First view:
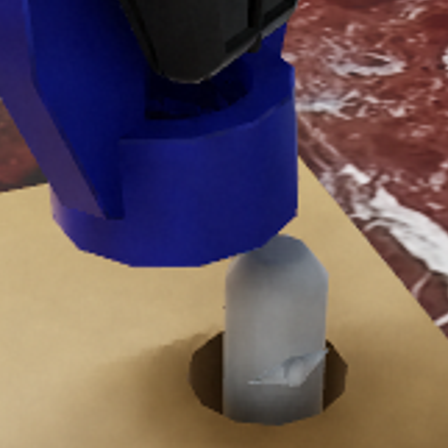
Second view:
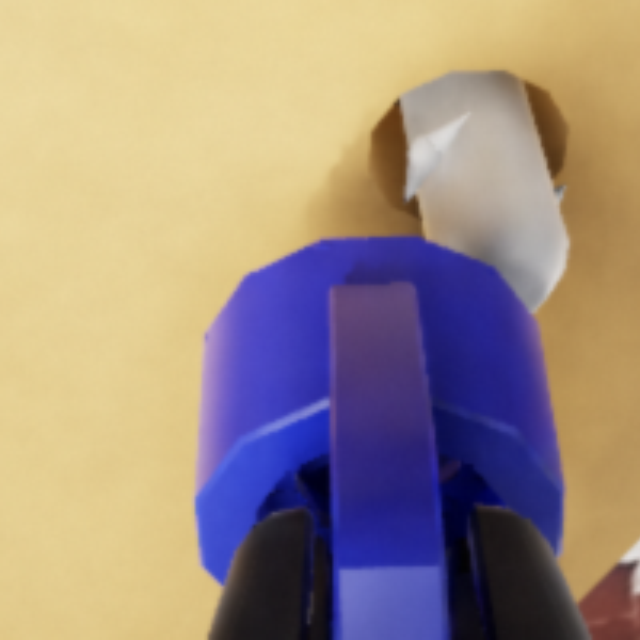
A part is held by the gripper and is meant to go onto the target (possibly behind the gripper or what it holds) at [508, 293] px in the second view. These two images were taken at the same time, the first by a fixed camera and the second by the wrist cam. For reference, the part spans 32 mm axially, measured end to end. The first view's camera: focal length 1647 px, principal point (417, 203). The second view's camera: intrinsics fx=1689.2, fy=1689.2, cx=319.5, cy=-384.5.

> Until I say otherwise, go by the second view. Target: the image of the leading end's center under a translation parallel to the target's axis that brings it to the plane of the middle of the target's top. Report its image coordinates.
(368, 327)

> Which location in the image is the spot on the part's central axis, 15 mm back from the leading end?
(382, 575)

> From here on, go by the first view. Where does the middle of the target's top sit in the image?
(277, 248)

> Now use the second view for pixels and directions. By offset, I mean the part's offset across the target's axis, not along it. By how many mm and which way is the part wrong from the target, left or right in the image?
9.4 mm left

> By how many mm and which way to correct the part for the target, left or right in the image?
9.4 mm right

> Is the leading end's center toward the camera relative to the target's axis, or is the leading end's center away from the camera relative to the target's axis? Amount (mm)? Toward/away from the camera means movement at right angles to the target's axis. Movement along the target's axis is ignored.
Away, 0.6 mm

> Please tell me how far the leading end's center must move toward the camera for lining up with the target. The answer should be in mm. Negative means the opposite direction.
+0.6

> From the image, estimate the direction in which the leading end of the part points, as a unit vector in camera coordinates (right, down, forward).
[-0.01, -0.43, 0.90]

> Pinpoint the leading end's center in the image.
(372, 354)

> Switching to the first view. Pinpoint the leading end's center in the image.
(178, 205)

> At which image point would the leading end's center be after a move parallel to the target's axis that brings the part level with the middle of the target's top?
(178, 225)

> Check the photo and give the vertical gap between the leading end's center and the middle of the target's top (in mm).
2.1 mm
